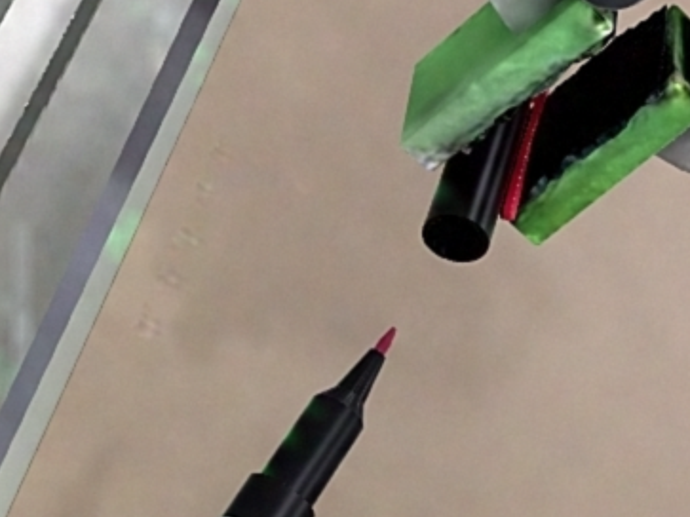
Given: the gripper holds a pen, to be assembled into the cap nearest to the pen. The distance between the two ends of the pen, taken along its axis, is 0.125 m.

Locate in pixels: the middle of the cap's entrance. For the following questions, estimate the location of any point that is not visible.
(455, 239)

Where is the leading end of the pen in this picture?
(395, 327)

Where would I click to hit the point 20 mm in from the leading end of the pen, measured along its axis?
(323, 435)

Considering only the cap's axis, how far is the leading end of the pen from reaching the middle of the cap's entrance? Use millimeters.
24.0 mm

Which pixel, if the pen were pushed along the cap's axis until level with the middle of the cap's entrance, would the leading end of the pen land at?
(434, 209)

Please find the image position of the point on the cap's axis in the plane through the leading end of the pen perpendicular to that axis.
(417, 357)

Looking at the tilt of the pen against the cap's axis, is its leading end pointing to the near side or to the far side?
near side

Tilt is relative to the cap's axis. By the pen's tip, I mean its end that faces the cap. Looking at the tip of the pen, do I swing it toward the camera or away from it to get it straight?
Away

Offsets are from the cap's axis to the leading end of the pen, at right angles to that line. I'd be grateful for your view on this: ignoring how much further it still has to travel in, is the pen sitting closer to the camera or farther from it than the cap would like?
closer

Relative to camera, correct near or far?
Far

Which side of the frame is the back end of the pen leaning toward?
Left
